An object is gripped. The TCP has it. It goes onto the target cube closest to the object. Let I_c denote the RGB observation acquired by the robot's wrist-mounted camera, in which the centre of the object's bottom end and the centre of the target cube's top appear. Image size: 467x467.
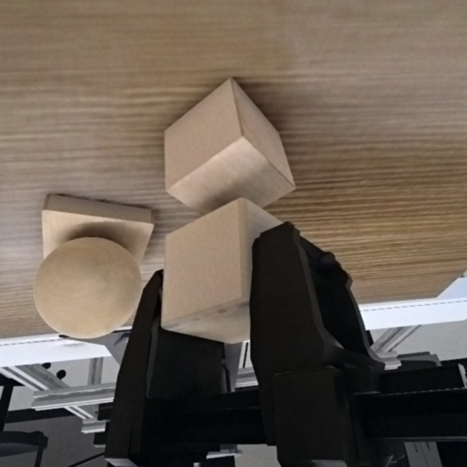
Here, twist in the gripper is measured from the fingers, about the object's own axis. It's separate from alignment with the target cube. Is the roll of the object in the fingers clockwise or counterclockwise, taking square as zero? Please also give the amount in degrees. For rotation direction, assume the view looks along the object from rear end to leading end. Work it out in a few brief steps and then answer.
Across its leading end, its midline runs from (199, 251) to (277, 217)
Square in the fingers, that would run from (199, 251) to (277, 216)
So it's rolled about 1° clockwise
Final answer: Clockwise, 1°
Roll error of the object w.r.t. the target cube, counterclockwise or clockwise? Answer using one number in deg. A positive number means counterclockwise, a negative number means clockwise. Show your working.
Across its leading end, its midline runs from (199, 251) to (277, 217)
Matched to the target cube, that would run from (198, 250) to (278, 218)
So it's rolled about 2° counterclockwise
Final answer: 2
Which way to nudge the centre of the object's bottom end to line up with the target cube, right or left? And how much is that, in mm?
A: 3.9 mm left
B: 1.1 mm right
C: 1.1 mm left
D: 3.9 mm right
B
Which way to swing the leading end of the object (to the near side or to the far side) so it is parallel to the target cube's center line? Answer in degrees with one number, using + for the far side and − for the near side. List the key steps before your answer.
Leading end at (235, 235)
20 mm back along its center line: (237, 297)
If it were straight, that would be at (244, 293)
The difference has a component of 3.4 px to the far side
At about 1.59 px/mm, that's 3.4 / 1.59 = 2.1 mm
Its rear end leans asin(2.1 / 20) = 6° that way, so its leading end points to the near side
Final answer: 6
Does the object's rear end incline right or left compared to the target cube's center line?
Left
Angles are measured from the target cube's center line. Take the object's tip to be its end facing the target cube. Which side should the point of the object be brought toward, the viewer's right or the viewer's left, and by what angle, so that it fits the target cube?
The viewer's left, 6°
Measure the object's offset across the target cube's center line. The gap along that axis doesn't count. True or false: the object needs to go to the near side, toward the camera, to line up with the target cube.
True
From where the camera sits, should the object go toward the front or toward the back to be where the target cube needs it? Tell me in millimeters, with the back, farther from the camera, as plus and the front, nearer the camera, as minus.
-8.1 mm
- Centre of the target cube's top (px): (232, 190)
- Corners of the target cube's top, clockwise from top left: (163, 191), (243, 135), (297, 189), (224, 231)
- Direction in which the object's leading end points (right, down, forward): [-0.03, -0.87, 0.49]
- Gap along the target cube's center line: 11.5 mm
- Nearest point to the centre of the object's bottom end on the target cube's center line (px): (236, 219)
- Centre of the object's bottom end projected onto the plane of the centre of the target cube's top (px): (231, 207)
